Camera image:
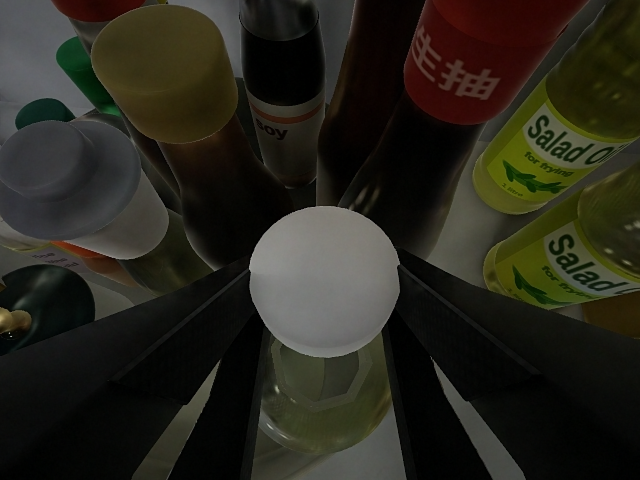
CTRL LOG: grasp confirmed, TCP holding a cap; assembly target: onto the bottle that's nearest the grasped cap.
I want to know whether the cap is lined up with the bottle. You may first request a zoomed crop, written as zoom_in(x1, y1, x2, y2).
zoom_in(160, 170, 470, 480)
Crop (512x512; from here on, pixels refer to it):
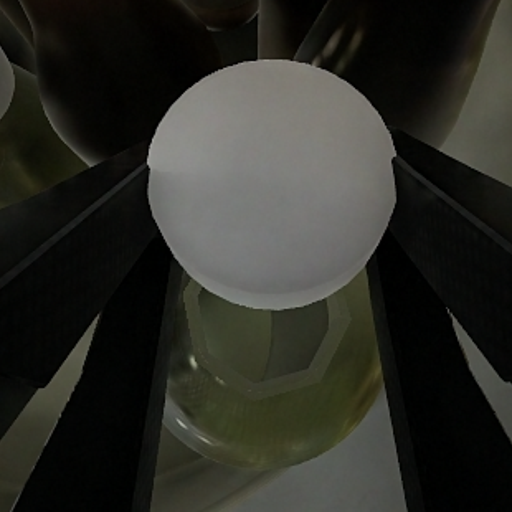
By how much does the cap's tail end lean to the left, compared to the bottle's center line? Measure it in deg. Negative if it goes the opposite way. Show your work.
Bottom at [272, 195]
10 mm back along its center line: [272, 163]
If it were straight, that would be at [275, 176]
The difference has a component of 2.9 px to the left
At about 8.1 px/mm, that's 2.9 / 8.1 = 0.4 mm
Its tail end leans asin(0.4 / 10) = 2° that way, so its bottom points to the right
=> 2
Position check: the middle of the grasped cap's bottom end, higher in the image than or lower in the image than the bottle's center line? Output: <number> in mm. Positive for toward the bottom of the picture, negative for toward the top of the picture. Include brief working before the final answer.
Bottom at [272, 195], bottle at [266, 306]
Gap along the axis ≈ 13.0 mm
Pushed straight on, it lands at [269, 213]
Its miss has a component of 92.9 px toward the top of the picture
Scale that way ≈ 6.5 px/mm
Offset = 92.9 / 6.5 = 14.3 mm
=> -14.3
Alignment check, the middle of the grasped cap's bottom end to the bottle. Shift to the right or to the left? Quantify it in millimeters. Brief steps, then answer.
Bottom at [272, 195], bottle at [266, 306]
Gap along the axis ≈ 13.0 mm
Pushed straight on, it lands at [269, 213]
Its miss has a component of 3.5 px to the right
Scale that way ≈ 6.31 px/mm
Offset = 3.5 / 6.31 = 0.6 mm
=> 0.6 mm left
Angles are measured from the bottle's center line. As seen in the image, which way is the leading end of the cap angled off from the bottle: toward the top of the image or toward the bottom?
bottom
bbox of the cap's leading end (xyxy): [161, 101, 384, 310]
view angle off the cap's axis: 23 deg
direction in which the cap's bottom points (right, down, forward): [0.02, 0.52, 0.85]
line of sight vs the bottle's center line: 2 deg
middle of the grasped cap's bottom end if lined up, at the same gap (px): [268, 303]
